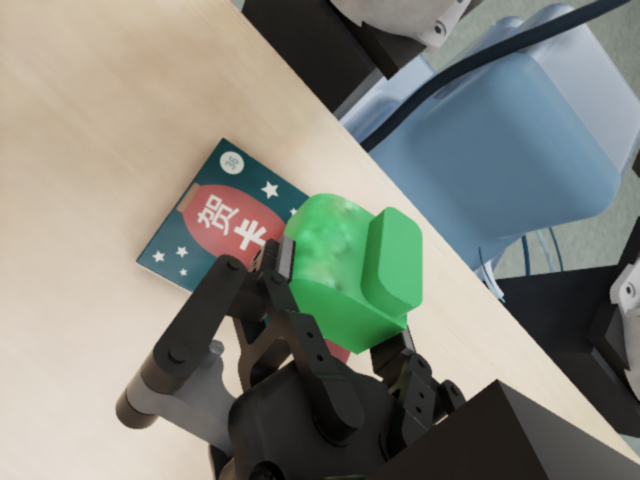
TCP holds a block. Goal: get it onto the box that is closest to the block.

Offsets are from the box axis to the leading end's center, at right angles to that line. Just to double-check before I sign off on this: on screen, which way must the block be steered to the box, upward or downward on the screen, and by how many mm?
Upward, 24 mm
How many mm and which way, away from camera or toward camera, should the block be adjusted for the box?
3 mm toward the camera.
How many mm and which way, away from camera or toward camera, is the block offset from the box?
3 mm away from the camera.
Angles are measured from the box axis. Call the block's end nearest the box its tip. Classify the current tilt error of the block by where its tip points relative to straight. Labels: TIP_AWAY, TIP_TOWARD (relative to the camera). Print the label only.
TIP_TOWARD
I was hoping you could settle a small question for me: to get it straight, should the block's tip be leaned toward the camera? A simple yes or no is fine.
No
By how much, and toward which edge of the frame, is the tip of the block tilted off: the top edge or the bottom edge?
16° toward the bottom edge
